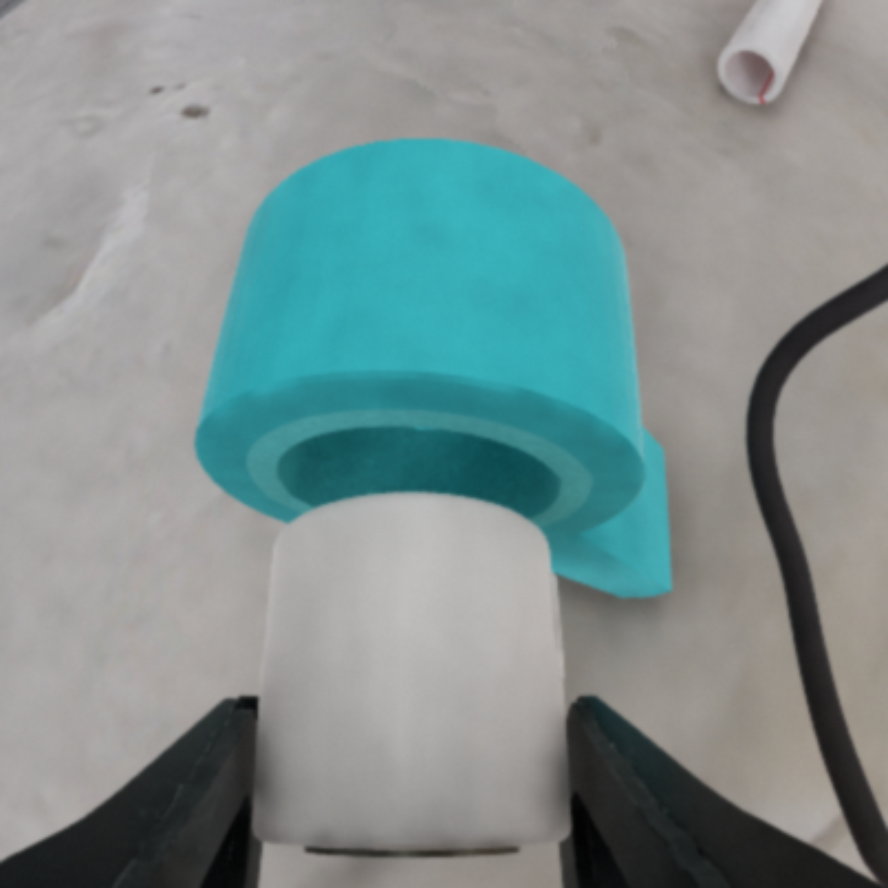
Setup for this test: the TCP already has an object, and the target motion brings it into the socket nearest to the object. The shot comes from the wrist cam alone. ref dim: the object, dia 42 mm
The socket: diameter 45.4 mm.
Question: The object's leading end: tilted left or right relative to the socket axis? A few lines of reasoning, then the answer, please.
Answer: Leading end at (411, 554)
30 mm back along its center line: (411, 752)
If it were straight, that would be at (395, 753)
The difference has a component of 15.2 px right
At about 7.19 px/mm, that's 15.2 / 7.19 = 2.1 mm
Its tail end leans asin(2.1 / 30) = 4° that way, so its leading end points left
Final answer: left
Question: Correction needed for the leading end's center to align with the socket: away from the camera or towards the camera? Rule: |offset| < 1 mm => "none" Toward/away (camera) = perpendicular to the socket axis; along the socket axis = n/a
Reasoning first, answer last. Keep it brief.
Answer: Leading end at (411, 554), socket at (417, 488)
Gap along the axis ≈ 11.6 mm
Pushed straight in, it lands at (417, 483)
Its miss has a component of 5.6 px towards the camera
Scale that way ≈ 2.25 px/mm
Offset = 5.6 / 2.25 = 2.5 mm
Final answer: away
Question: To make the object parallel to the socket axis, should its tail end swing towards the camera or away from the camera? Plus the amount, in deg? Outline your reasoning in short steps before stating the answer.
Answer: If it were straight, the object would be seen about 75° from end-on
It's seen about 67° from end-on
Its tail end leans 75 - 67 = 8° towards the camera, so its leading end points away from the camera
Final answer: away, 8 degrees
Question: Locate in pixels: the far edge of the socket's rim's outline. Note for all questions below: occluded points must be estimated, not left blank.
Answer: (414, 531)
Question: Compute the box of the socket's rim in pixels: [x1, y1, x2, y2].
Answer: [277, 426, 561, 531]
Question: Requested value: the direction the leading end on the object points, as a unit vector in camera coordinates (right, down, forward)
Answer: [0.00, -0.85, 0.53]
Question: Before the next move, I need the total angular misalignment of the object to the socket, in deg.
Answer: 9 degrees
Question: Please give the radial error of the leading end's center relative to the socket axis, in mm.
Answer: 2.5 mm
